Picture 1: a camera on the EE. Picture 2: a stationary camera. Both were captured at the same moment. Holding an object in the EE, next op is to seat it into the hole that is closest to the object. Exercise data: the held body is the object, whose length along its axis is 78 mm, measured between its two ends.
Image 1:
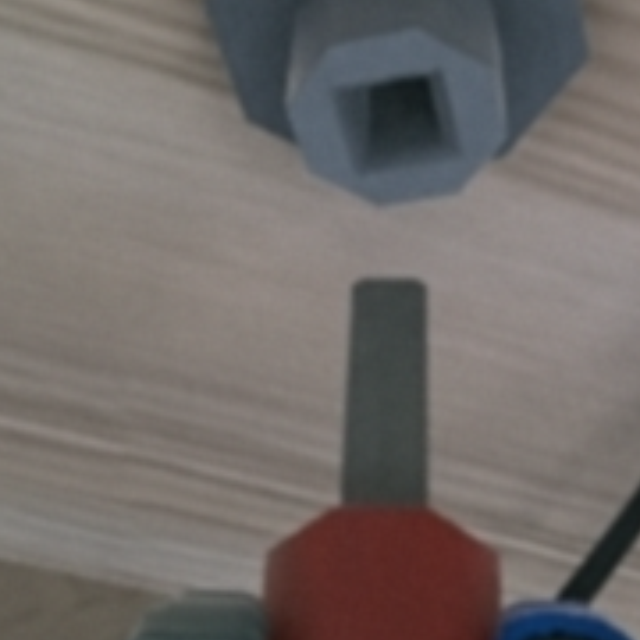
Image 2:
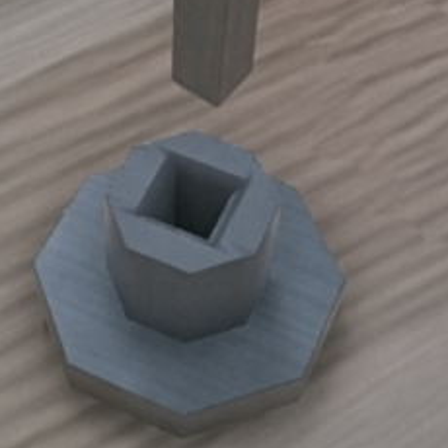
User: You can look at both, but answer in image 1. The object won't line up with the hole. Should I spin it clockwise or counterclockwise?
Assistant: Spin it 12° counterclockwise.
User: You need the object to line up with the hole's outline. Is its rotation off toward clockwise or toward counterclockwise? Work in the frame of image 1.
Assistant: It's off toward clockwise.
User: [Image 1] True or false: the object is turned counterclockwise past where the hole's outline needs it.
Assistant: False
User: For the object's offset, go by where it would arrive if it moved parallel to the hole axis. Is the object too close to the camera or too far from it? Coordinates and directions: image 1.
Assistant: Too far
